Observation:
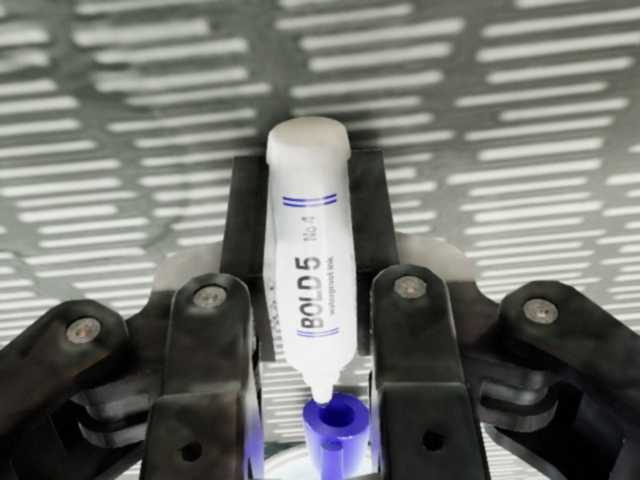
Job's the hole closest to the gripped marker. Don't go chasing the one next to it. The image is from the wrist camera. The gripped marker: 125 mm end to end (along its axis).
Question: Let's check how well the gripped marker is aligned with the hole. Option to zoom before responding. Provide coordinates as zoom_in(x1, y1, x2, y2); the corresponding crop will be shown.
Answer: zoom_in(250, 330, 380, 460)
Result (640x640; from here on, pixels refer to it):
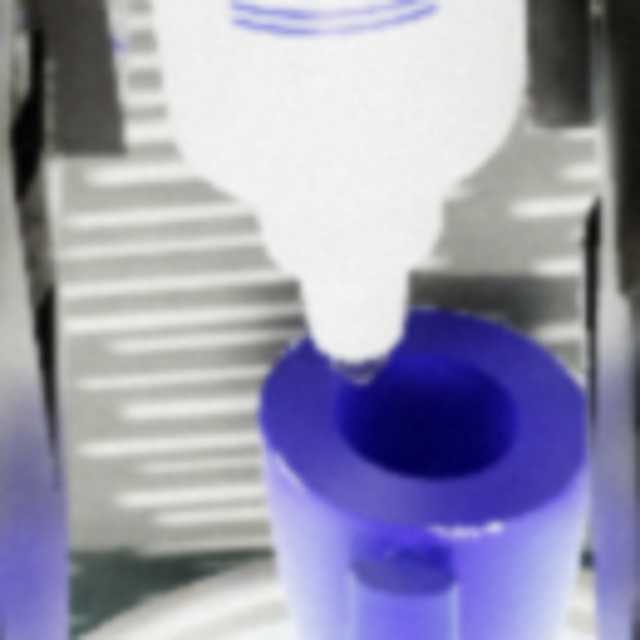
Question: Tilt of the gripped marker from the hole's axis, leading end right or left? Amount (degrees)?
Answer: 1° right
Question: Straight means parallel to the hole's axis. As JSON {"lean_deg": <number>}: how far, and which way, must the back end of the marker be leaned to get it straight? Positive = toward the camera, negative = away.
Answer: {"lean_deg": -2}
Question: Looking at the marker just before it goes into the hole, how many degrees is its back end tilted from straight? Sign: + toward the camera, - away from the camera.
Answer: +2°
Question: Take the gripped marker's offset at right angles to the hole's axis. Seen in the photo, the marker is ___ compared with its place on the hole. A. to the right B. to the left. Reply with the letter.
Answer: B
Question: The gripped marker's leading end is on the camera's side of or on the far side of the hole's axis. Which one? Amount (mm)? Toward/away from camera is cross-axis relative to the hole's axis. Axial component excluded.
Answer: 3 mm to the far side
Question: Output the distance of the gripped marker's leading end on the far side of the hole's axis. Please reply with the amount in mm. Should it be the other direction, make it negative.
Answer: +3
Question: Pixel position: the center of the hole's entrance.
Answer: x=426, y=417
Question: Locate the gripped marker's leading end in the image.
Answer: x=360, y=378
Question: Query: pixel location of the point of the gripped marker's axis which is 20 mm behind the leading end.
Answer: x=351, y=243
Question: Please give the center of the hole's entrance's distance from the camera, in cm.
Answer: 24.0 cm
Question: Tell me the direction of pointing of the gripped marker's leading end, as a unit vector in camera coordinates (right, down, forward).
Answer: [0.03, 0.61, 0.79]
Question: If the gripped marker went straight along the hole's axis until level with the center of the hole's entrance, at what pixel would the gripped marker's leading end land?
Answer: x=360, y=383
